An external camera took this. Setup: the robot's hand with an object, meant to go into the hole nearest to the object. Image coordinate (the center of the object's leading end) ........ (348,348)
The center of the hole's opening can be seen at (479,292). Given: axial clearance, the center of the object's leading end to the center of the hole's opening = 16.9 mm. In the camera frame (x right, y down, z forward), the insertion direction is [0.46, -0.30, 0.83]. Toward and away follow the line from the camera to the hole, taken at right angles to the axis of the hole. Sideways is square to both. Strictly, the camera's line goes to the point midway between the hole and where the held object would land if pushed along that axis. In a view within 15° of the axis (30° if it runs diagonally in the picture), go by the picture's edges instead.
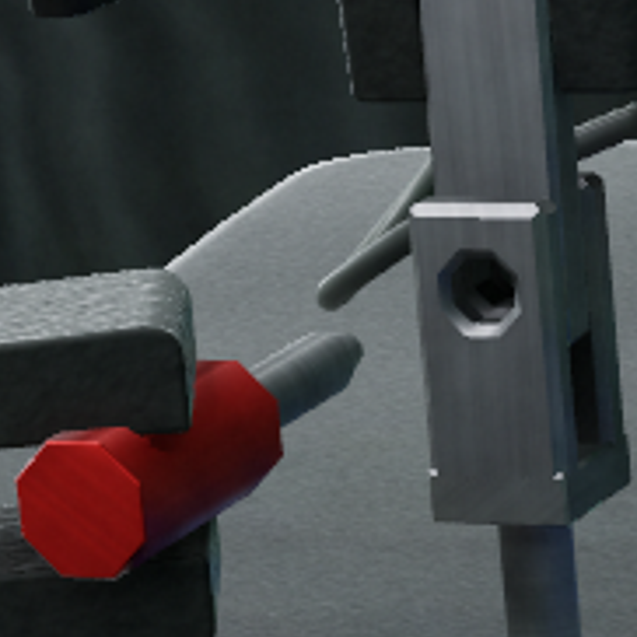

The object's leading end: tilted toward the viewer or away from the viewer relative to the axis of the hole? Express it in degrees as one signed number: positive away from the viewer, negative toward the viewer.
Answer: 1
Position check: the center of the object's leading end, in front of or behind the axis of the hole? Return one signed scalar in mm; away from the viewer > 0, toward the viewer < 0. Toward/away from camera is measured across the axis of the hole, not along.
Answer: 3
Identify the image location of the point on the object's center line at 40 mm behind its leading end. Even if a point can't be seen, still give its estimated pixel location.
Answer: (104,496)
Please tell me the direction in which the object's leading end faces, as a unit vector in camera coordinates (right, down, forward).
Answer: [0.44, -0.31, 0.84]
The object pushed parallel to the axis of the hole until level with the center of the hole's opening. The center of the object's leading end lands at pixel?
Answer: (443,295)
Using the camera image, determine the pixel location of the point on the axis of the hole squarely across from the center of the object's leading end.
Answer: (385,346)
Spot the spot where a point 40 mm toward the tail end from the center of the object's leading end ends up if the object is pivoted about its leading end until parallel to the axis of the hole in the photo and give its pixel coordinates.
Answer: (93,491)
